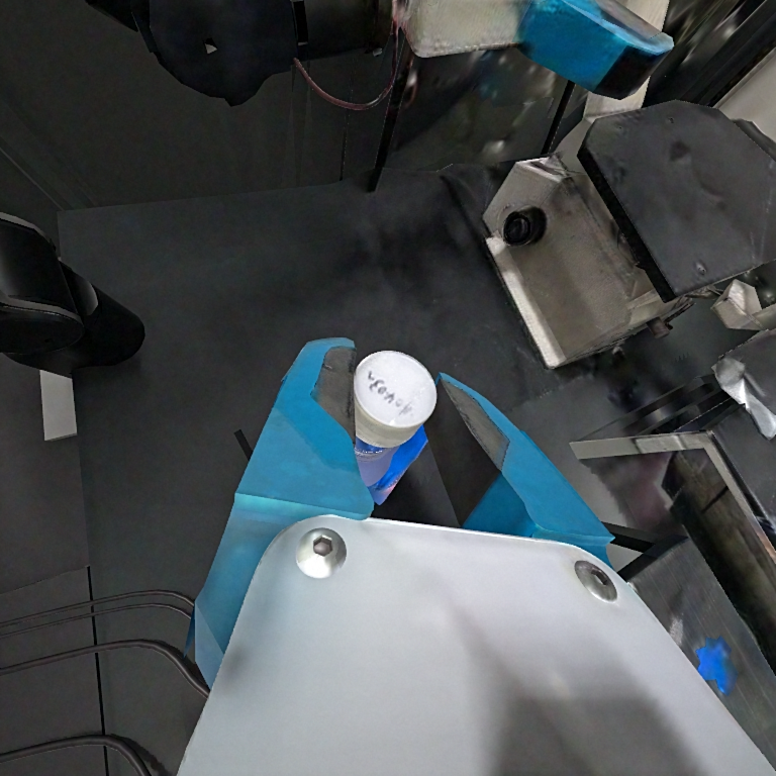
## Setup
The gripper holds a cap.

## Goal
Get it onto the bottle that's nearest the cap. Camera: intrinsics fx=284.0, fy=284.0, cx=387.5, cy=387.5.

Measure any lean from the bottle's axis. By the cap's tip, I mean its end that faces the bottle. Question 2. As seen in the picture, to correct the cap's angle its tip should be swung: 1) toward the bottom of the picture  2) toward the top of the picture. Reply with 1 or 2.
2
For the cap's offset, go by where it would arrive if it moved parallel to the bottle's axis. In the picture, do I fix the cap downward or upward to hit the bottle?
Fix it downward in the picture.
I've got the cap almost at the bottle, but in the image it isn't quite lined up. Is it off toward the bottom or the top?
top
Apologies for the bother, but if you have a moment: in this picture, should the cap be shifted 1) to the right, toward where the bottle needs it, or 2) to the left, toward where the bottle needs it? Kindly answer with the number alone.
2
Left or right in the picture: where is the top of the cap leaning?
Right
